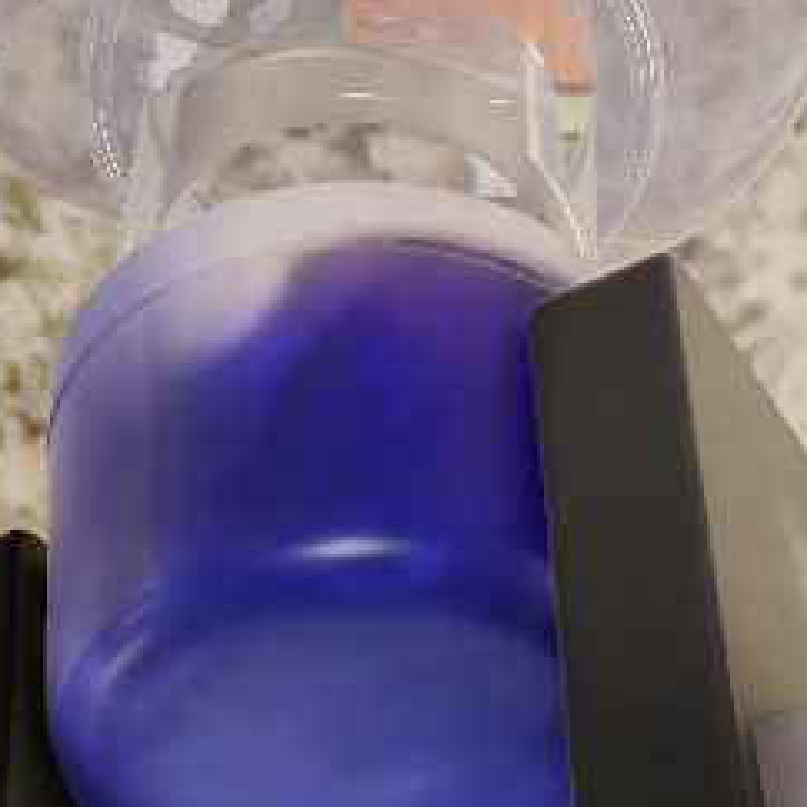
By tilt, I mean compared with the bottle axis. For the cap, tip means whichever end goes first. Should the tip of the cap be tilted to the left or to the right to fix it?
The tip should be tilted to the right.
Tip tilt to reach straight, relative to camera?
9° away from the camera.
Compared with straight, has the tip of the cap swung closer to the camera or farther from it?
closer
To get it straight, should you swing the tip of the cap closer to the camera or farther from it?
farther
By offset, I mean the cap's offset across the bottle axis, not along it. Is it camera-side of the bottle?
No.
